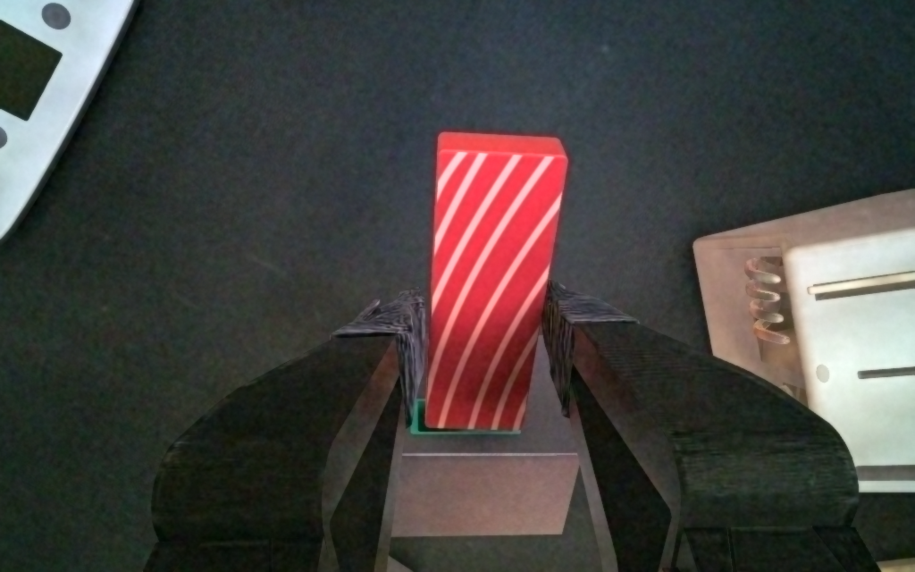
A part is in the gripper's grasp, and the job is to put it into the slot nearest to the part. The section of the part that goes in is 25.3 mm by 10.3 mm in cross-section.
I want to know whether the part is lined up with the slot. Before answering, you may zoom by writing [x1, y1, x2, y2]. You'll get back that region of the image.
[220, 2, 790, 572]
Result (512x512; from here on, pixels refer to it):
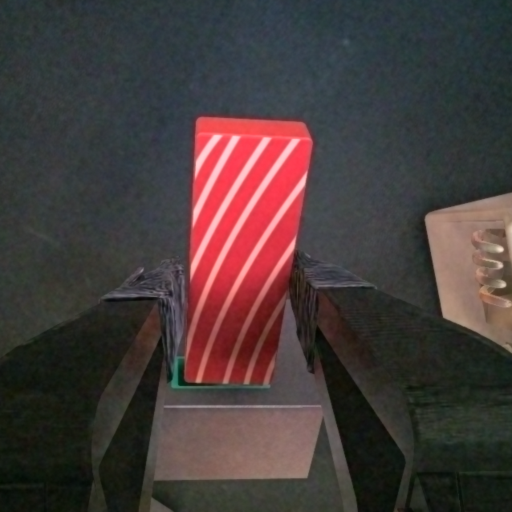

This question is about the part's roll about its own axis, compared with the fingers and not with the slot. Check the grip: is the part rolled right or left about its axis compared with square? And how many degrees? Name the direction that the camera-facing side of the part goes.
Right, 1°

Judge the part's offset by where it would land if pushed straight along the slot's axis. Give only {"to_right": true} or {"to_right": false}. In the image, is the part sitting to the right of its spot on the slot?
{"to_right": true}

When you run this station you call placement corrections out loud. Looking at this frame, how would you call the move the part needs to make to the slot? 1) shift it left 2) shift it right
1

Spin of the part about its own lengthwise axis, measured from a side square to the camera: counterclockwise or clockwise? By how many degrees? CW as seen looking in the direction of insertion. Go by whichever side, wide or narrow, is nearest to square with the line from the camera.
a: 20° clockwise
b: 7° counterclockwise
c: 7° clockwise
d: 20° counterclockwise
b

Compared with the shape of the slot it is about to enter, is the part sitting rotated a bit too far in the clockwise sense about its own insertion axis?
Yes

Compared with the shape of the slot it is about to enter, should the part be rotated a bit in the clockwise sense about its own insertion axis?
No

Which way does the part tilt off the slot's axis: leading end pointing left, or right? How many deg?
0°

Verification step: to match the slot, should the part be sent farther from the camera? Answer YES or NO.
YES

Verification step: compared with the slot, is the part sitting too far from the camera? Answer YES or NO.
NO
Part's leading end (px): (227, 371)
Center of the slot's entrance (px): (219, 371)
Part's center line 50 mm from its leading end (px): (243, 225)
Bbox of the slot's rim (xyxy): [177, 358, 263, 385]
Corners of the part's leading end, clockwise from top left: (184, 358), (268, 360), (272, 386), (183, 383)
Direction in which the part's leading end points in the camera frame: [-0.06, 0.83, 0.56]
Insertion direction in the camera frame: [-0.07, 0.83, 0.55]
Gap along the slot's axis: 13.1 mm
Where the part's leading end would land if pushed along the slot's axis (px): (224, 402)
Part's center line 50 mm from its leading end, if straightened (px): (243, 224)
